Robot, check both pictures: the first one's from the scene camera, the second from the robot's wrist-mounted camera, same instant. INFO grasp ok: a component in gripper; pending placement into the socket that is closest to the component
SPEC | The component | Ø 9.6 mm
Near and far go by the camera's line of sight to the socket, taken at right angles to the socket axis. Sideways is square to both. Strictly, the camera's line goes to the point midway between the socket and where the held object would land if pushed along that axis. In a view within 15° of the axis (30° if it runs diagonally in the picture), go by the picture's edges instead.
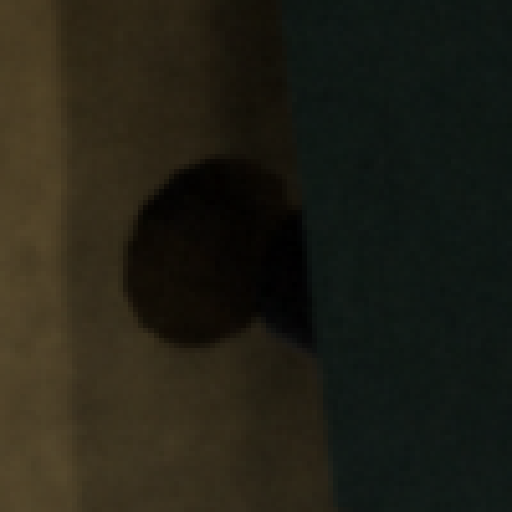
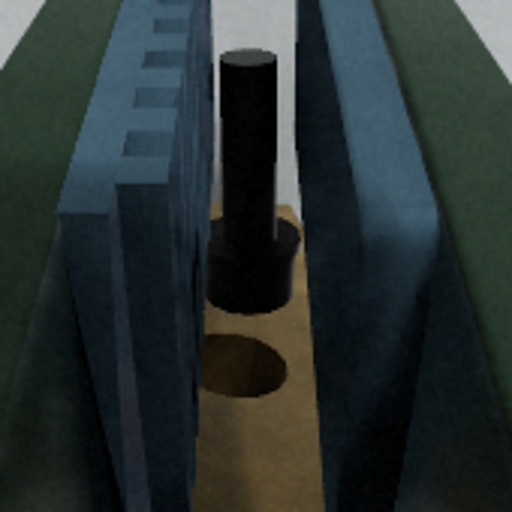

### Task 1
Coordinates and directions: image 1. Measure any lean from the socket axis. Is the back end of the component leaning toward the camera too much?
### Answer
No

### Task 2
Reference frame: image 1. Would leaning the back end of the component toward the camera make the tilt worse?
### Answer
No

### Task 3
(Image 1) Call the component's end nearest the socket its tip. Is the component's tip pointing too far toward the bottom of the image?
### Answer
Yes

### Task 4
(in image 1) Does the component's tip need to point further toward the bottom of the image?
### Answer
No

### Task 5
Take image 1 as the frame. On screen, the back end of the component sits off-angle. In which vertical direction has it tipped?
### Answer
Up

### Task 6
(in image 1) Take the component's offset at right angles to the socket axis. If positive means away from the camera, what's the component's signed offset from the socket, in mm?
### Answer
-1.5 mm

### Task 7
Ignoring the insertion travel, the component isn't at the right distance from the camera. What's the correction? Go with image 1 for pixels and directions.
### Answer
Move it farther from the camera.

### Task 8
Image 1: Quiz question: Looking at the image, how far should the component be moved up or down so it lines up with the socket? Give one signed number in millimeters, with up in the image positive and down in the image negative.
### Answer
-2.1 mm
